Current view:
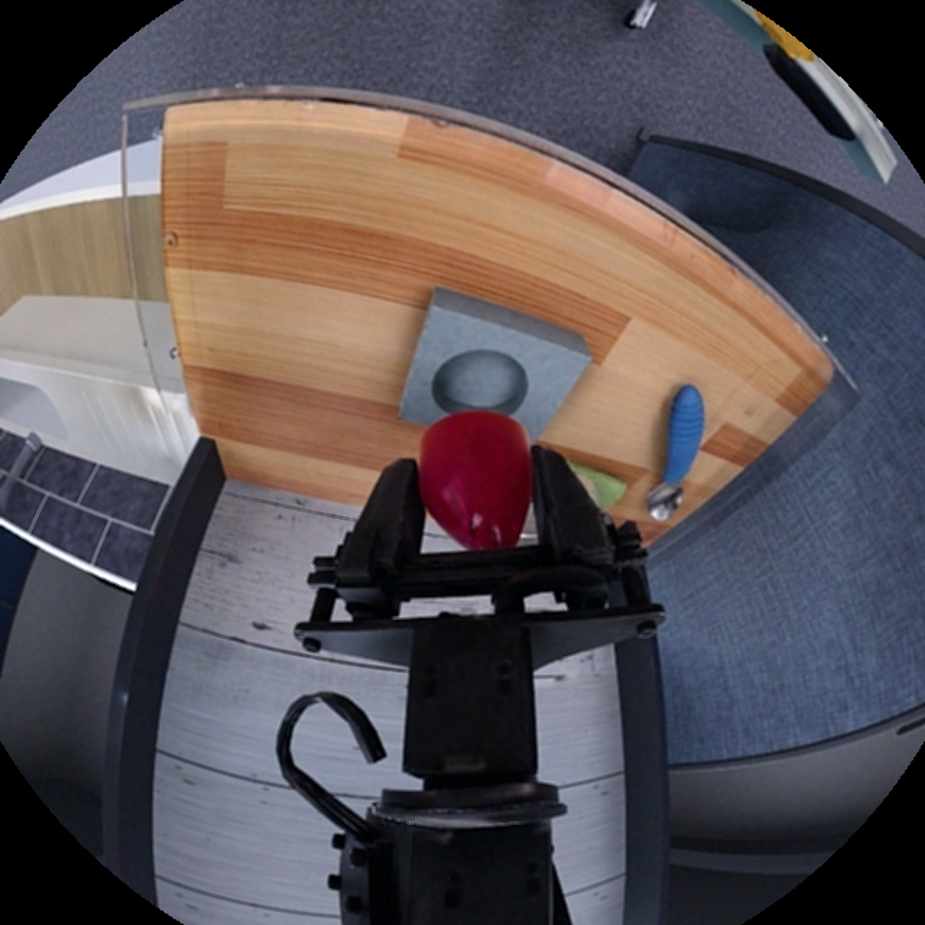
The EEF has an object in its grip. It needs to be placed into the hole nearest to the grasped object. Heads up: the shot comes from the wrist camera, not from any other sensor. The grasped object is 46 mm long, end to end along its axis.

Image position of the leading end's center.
[474, 448]

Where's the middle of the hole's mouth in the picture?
[480, 389]

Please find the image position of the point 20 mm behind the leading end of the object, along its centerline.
[476, 492]

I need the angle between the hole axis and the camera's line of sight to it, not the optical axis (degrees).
39.6

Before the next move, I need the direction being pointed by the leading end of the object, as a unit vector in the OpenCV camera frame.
[-0.02, -0.80, 0.59]

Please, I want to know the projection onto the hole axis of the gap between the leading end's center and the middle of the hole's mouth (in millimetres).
34

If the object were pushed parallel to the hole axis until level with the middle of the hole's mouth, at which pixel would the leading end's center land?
[473, 390]

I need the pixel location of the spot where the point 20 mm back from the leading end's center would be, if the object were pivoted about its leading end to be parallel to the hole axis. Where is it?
[475, 491]

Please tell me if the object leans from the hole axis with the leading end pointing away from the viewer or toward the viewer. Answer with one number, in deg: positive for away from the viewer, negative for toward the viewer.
-2.9
